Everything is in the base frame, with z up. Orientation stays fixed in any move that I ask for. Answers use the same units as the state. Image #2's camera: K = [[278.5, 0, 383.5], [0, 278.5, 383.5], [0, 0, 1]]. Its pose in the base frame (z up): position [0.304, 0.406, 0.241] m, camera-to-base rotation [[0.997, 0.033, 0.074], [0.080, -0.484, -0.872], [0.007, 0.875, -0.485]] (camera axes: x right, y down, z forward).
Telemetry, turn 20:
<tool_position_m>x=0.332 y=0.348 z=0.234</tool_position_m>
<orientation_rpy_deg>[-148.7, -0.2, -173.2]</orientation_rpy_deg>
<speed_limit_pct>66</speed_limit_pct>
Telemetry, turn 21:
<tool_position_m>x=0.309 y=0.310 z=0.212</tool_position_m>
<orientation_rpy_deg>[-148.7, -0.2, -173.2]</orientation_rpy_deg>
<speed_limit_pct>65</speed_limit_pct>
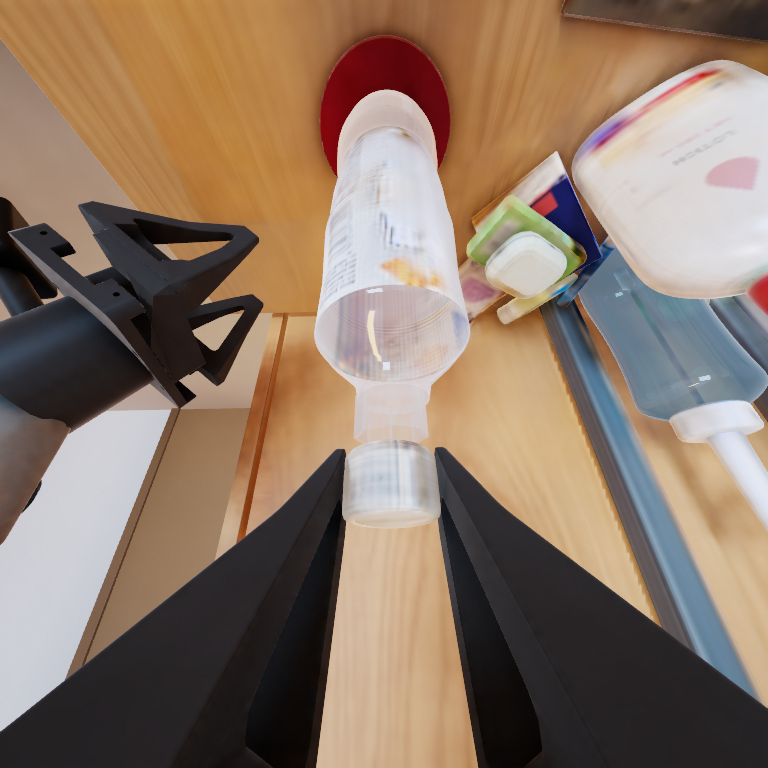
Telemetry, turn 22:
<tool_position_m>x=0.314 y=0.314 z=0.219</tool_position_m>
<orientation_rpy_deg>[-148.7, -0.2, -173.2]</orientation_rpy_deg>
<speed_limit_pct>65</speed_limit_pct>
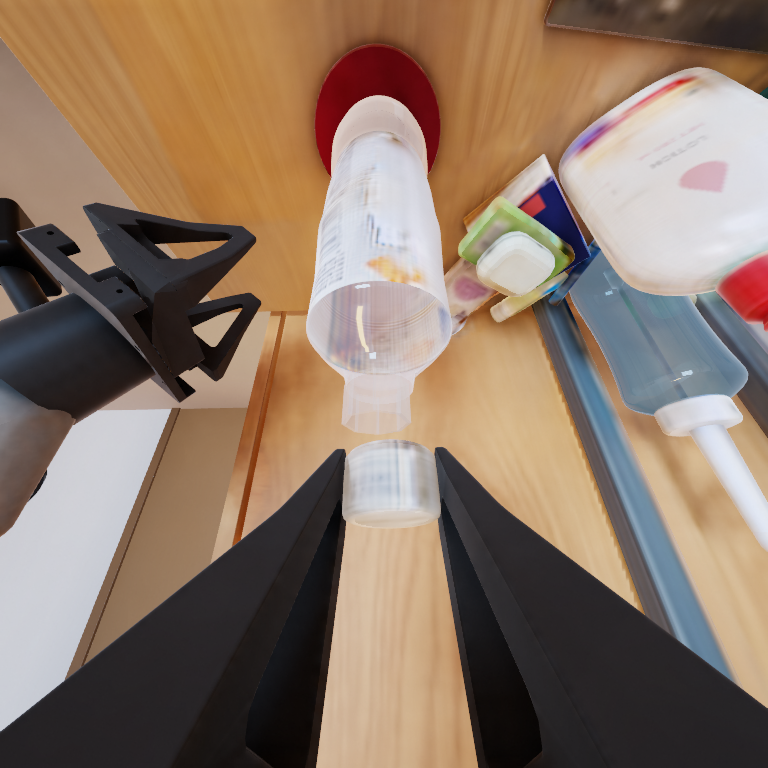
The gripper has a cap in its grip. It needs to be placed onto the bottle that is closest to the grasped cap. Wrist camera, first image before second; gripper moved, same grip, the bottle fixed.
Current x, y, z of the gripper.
x=0.314 y=0.314 z=0.219
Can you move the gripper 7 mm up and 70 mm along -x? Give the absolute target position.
x=0.244 y=0.314 z=0.226
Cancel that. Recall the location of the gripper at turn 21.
x=0.309 y=0.310 z=0.212
